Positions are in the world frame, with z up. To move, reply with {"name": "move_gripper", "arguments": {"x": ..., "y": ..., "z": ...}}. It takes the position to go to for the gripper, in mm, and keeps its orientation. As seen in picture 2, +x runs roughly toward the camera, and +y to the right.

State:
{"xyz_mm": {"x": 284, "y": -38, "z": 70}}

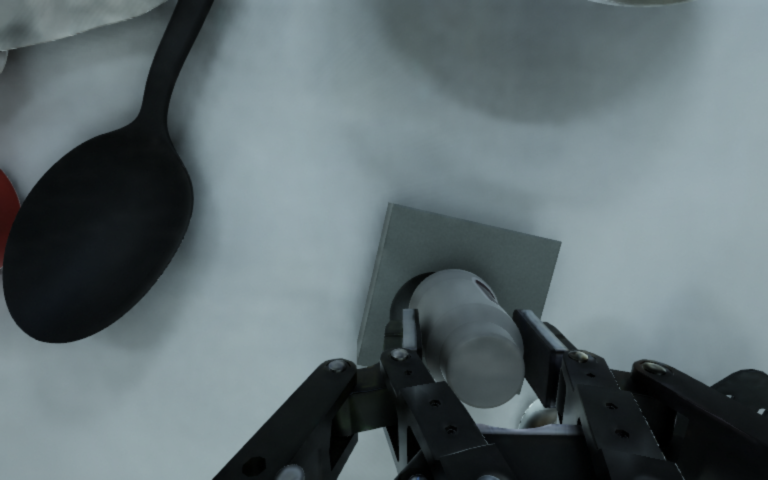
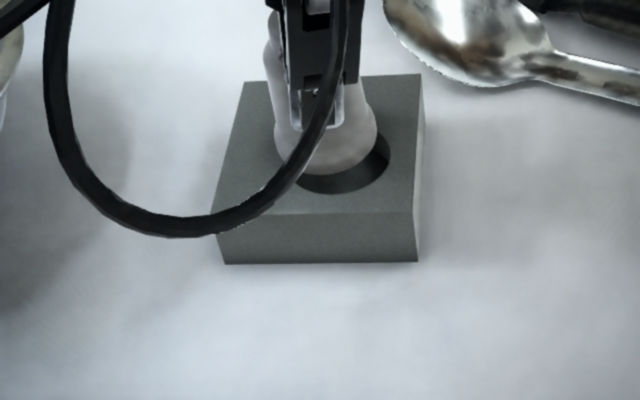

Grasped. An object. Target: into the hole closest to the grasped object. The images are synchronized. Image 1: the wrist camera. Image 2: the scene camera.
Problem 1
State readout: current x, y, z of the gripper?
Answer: {"x": 284, "y": -38, "z": 70}
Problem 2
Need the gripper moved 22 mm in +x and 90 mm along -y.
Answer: {"name": "move_gripper", "arguments": {"x": 306, "y": -128, "z": 70}}
